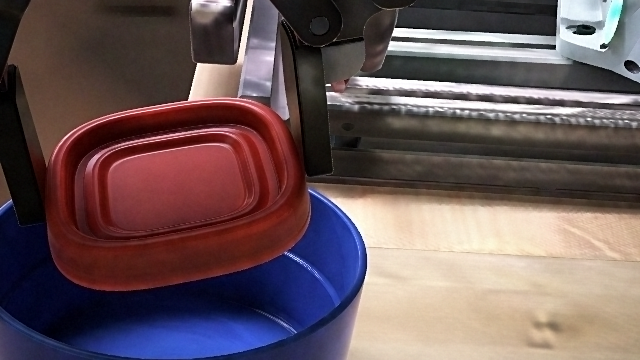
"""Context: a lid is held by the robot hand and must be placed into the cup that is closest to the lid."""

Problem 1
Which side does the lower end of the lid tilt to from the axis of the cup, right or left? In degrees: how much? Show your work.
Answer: Lower end at (173, 199)
10 mm back along its center line: (167, 168)
If it were straight, that would be at (173, 166)
The difference has a component of 5.6 px left
At about 3.82 px/mm, that's 5.6 / 3.82 = 1.5 mm
Its tail end leans asin(1.5 / 10) = 9° that way, so its lower end points right
Final answer: 9 degrees right
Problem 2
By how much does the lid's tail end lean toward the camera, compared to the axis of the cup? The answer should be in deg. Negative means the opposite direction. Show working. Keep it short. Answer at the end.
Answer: Lower end at (173, 199)
10 mm back along its center line: (167, 168)
If it were straight, that would be at (173, 166)
The difference has a component of 2.1 px toward the camera
At about 1.75 px/mm, that's 2.1 / 1.75 = 1.2 mm
Its tail end leans asin(1.2 / 10) = 7° that way, so its lower end points away from the camera
Final answer: +7
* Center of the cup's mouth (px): (173, 244)
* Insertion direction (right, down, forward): [-0.07, 0.88, 0.47]
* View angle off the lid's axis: 54 degrees
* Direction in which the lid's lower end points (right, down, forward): [0.07, 0.81, 0.58]
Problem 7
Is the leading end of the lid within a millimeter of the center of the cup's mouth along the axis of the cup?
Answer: No
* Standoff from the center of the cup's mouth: 14.9 mm
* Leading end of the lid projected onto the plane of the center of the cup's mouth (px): (173, 246)
